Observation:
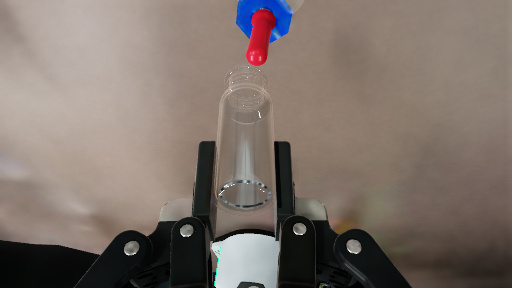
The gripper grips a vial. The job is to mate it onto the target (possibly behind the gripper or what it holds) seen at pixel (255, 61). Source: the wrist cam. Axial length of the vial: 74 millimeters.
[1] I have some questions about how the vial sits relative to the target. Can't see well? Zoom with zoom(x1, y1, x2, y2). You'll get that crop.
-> zoom(180, 20, 290, 130)
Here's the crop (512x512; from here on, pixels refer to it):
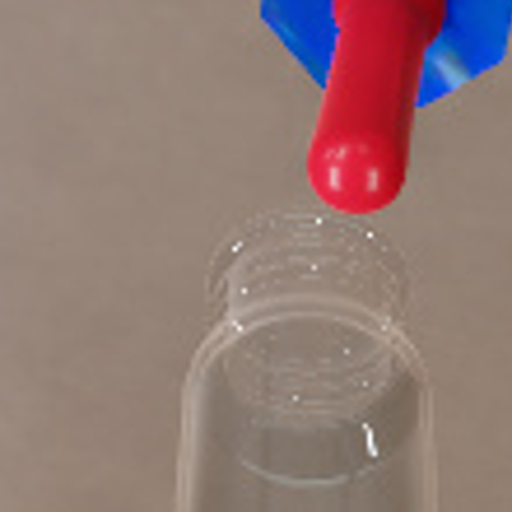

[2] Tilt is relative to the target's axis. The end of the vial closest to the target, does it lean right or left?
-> It leans left.

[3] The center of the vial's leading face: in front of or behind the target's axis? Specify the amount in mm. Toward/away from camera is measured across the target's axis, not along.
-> 2.6 mm in front

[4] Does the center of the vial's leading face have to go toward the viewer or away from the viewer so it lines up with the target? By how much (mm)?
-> 2.6 mm away

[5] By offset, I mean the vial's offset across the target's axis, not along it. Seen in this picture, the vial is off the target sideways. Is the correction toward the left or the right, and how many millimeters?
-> Toward the right, 2.8 mm

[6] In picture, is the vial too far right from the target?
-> No

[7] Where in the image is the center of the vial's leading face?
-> (308, 282)

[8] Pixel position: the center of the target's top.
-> (352, 190)

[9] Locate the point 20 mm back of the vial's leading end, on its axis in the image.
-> (307, 407)

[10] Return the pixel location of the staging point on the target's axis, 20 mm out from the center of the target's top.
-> (330, 296)

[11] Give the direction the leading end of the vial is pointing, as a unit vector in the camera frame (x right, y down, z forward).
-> [-0.01, -0.78, 0.62]

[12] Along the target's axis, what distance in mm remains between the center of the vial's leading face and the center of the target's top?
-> 21.3 mm

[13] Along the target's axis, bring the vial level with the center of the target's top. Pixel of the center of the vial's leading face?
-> (333, 169)
